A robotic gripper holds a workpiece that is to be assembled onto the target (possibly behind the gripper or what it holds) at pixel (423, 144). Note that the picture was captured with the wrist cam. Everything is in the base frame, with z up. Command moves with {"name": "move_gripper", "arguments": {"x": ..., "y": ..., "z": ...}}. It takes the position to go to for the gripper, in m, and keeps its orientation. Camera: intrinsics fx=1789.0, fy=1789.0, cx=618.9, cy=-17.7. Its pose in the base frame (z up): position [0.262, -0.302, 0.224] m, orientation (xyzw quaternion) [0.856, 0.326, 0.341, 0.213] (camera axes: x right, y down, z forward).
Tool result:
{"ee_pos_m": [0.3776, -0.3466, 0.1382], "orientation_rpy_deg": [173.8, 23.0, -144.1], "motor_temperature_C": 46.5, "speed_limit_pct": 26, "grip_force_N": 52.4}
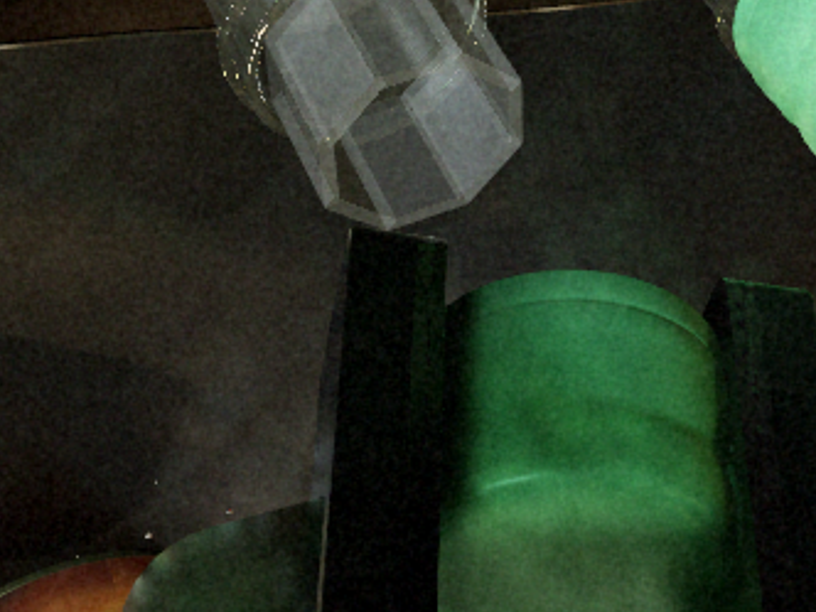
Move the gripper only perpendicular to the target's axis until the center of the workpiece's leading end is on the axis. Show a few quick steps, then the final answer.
Now at [0.3776, -0.3466, 0.1382]
Move by [-0.0034, 0.0004, 0.0000]
x: 0.3776 - 0.0034 = 0.3742
y: -0.3466 + 0.0004 = -0.3462
z: 0.1382 + 0.0000 = 0.1382
=> {"name": "move_gripper", "arguments": {"x": 0.3742, "y": -0.3462, "z": 0.1382}}
